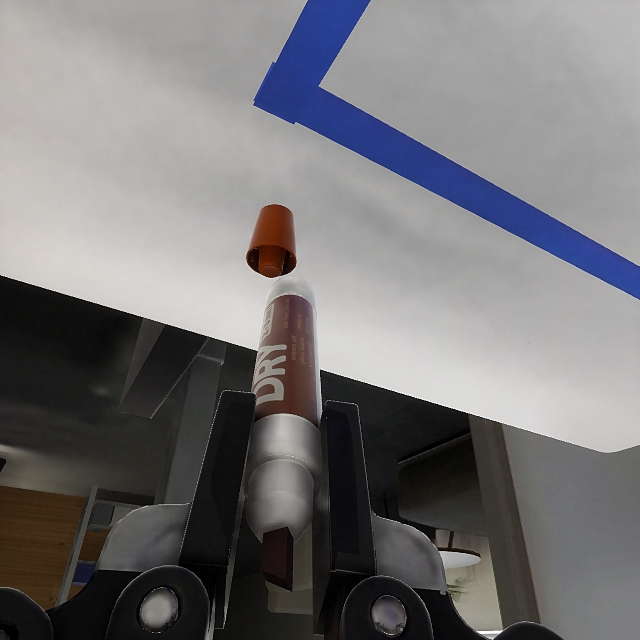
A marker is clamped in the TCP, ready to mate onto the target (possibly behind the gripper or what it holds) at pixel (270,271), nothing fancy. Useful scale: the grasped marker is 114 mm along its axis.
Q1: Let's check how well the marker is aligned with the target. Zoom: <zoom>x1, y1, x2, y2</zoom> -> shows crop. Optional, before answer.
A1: <zoom>190, 240, 370, 420</zoom>
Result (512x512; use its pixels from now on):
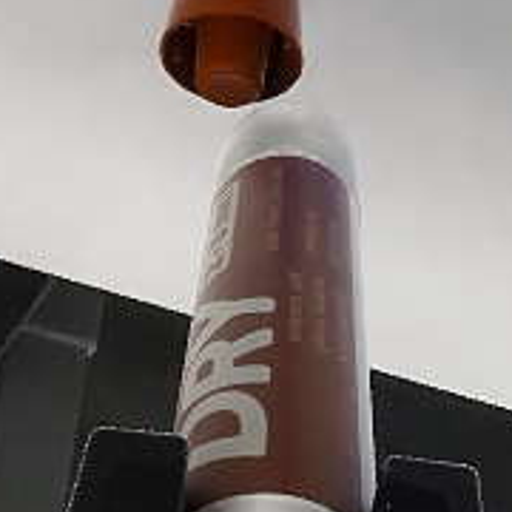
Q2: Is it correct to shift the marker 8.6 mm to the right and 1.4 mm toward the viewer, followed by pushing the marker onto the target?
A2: Not yet. That move goes the wrong way. Swing the marker's rear end 30.8° away from the viewer, pivoting on its leading end. Move the marker 8.6 mm to the left and 1.4 mm toward the viewer. Then slide it straight on.
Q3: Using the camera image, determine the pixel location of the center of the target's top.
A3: (228, 89)
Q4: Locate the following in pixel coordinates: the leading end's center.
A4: (288, 166)
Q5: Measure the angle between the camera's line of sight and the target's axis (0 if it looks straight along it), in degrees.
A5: 50.9°
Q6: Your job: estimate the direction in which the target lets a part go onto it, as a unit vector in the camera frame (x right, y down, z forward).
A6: [0.03, -0.83, 0.56]
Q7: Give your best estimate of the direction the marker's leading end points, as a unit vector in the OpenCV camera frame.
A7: [-0.03, -0.43, 0.90]
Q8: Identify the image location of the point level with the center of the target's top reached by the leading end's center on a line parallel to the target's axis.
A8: (292, 103)
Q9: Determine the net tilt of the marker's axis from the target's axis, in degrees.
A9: 30.8°
